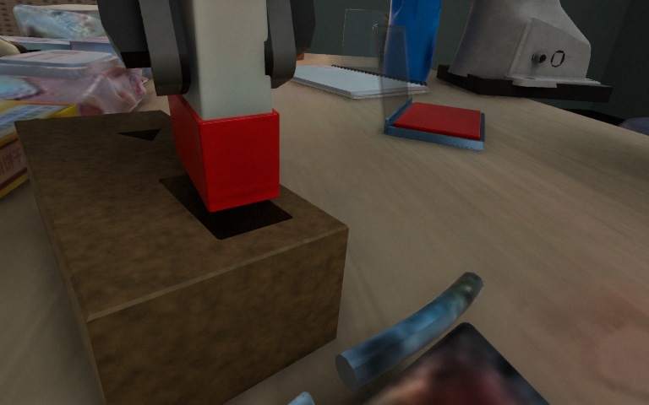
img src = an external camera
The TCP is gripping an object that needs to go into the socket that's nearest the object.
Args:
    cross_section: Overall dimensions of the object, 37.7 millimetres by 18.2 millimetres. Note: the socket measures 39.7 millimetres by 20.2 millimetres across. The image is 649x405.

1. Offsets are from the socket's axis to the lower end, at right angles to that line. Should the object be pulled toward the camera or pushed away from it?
pulled
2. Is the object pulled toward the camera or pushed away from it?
pushed
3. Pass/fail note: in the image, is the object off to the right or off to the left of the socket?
Off to the right
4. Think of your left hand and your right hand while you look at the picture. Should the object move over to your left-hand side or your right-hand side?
It should move over to the left-hand side.
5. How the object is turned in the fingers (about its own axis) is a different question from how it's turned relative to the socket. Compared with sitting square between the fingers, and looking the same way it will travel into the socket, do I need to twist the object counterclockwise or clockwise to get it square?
clockwise
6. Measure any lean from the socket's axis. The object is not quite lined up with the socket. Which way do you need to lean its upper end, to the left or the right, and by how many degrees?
To the right, 2°
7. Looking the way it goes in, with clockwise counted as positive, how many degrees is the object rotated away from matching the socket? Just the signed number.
+10
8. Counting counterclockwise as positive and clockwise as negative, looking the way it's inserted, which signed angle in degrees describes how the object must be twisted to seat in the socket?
10°
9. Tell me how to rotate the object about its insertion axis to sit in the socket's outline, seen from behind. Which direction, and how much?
Counterclockwise, 10 degrees
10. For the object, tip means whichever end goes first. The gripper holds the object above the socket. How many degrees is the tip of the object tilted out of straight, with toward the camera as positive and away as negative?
-5°
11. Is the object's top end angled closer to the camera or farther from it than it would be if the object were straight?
It's angled closer to the camera.
